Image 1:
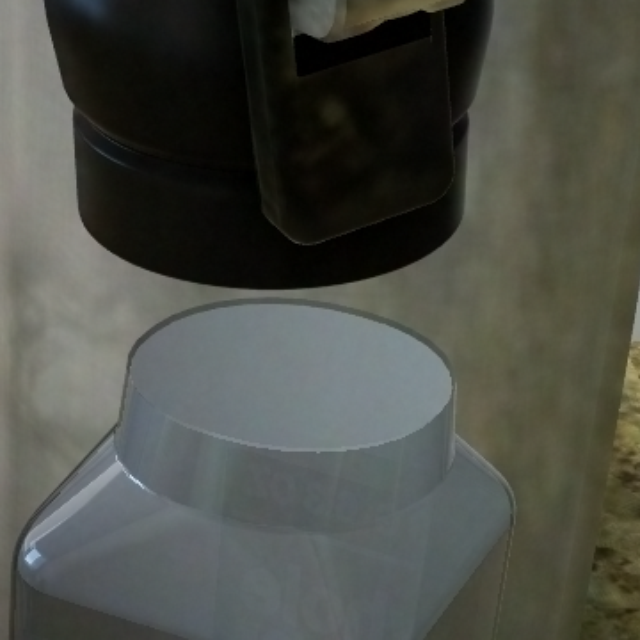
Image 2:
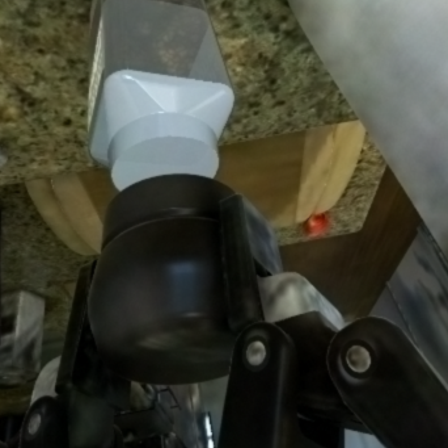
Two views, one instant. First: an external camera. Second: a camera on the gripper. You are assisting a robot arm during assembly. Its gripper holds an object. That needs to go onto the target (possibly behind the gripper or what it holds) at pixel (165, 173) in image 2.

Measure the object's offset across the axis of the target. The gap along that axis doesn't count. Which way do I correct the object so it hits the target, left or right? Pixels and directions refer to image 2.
left
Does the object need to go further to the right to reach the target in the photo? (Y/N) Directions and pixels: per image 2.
N
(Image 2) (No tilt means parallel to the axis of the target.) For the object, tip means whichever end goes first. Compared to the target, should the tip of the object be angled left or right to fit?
Left.
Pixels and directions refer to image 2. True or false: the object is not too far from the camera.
True
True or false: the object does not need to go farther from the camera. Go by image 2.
False
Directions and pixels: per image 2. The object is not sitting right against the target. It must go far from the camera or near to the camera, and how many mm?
Far from the camera, by 4 mm.
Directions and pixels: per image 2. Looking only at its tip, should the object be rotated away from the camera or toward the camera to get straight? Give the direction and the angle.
Toward the camera, 4°
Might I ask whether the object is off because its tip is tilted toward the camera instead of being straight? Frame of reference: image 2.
No
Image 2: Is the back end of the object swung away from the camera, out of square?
No
